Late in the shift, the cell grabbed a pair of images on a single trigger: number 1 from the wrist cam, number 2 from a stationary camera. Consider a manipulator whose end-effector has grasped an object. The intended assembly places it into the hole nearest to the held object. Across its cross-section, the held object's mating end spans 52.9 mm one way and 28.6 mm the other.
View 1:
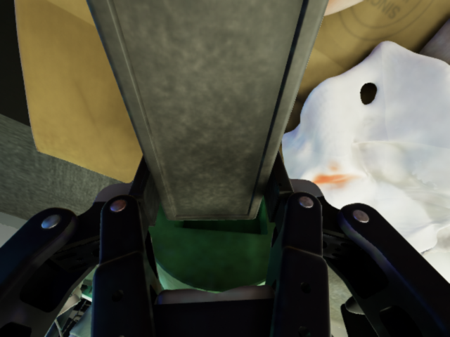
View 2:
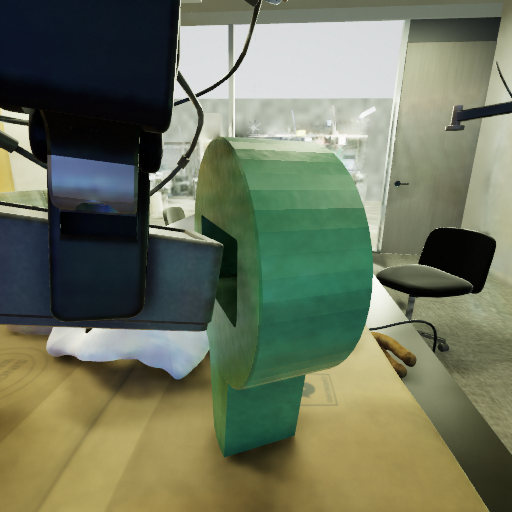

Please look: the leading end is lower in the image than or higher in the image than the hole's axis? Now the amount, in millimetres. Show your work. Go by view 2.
Leading end at (202, 272), hole at (216, 263)
Gap along the axis ≈ 7.2 mm
Pushed straight in, it lands at (220, 270)
Its miss has a component of 7.5 px down in the image
Scale that way ≈ 2.51 px/mm
Offset = 7.5 / 2.51 = 3.0 mm
=> 3.0 mm lower
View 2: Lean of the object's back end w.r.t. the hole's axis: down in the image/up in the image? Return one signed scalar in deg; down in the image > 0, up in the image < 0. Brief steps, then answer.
Leading end at (202, 272)
50 mm back along its center line: (49, 255)
If it were straight, that would be at (49, 286)
The difference has a component of 30.2 px up in the image
At about 3.1 px/mm, that's 30.2 / 3.1 = 9.7 mm
Its back end leans asin(9.7 / 50) = 11° that way, so its leading end points down in the image
=> -11
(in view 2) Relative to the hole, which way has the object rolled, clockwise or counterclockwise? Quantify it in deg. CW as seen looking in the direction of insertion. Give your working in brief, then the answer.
Across its leading end, its midline runs from (196, 307) to (208, 236)
Matched to the hole, that would run from (195, 305) to (208, 236)
So it's rolled about 6° counterclockwise
=> 6 deg counterclockwise
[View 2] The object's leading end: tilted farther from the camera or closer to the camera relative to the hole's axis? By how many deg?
3 deg farther
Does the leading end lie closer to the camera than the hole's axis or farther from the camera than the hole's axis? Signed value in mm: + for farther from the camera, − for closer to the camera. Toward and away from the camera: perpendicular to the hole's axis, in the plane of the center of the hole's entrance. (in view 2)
-6.5
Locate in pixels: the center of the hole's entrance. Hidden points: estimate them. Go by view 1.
(222, 210)
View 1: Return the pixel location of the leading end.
(211, 201)
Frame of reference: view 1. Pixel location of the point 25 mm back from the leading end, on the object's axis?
(211, 176)
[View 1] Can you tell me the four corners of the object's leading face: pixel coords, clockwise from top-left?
(173, 183), (249, 183), (254, 220), (167, 221)
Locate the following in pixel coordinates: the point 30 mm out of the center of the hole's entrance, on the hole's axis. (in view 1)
(224, 174)
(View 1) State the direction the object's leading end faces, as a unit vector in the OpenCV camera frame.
[-0.04, 0.65, 0.75]
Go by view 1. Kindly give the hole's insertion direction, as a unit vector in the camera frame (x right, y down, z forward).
[-0.04, 0.79, 0.61]
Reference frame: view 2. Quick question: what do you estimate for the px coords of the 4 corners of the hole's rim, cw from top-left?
(201, 214), (237, 240), (236, 331), (202, 278)
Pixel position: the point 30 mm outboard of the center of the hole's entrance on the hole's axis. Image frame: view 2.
(137, 270)
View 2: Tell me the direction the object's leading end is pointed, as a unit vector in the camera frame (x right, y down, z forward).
[0.92, 0.12, 0.38]
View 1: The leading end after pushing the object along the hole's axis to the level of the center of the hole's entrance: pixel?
(211, 208)
